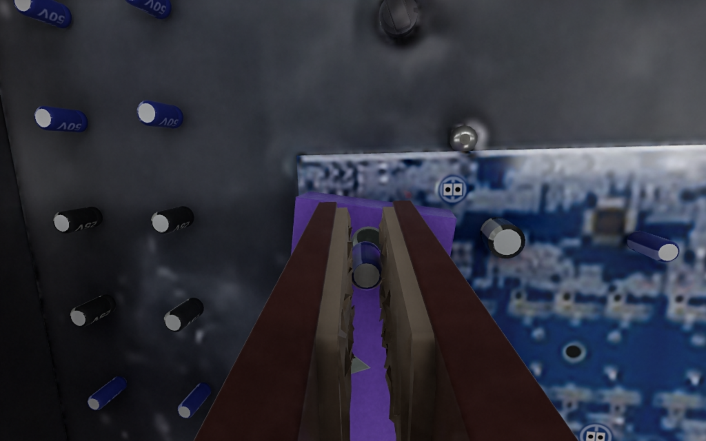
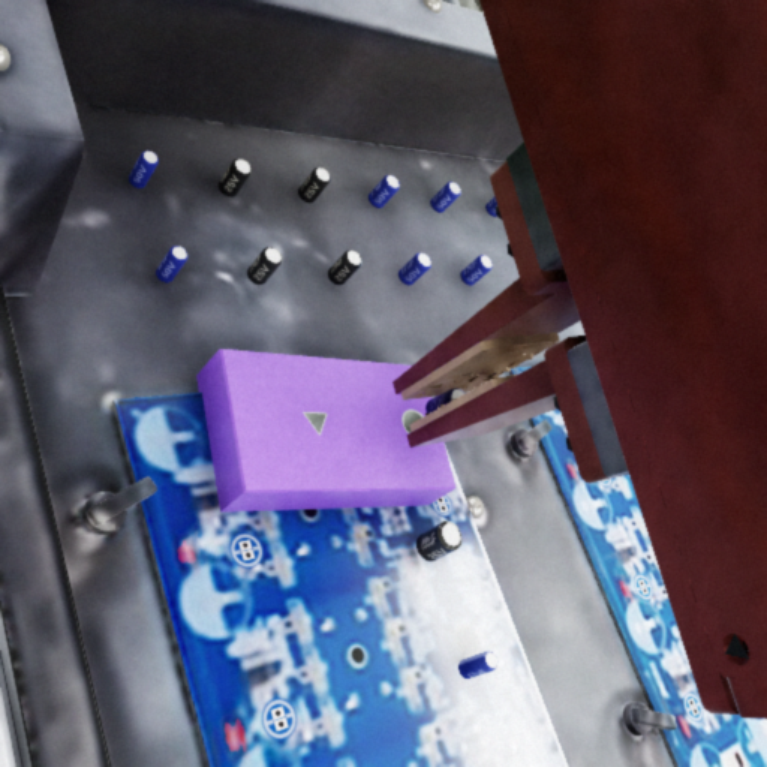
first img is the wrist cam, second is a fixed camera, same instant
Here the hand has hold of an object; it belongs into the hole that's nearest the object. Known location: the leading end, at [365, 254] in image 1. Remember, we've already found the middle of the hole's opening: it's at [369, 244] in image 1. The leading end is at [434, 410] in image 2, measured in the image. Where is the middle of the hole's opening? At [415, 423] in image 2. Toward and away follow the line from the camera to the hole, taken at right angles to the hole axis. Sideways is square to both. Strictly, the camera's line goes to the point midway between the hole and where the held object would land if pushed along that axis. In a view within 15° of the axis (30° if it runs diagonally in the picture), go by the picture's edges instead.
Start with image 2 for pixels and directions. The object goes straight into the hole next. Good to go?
No. Tilt the object's back end 6° up in the image and 6° away from the camera, pivoting on its leading end. Then guide it straight in.

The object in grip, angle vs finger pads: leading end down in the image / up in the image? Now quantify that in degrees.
Unclear from this view: somewhere between 48° up and 19° down. A closer look or another angle would help.
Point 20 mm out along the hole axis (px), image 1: [357, 272]
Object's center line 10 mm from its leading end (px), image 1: [366, 273]
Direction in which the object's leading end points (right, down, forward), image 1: [0.01, -0.25, 0.97]
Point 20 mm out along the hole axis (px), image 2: [460, 391]
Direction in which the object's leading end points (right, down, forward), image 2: [-0.53, 0.31, 0.79]
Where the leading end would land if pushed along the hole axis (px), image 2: [415, 424]
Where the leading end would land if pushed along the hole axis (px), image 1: [369, 244]
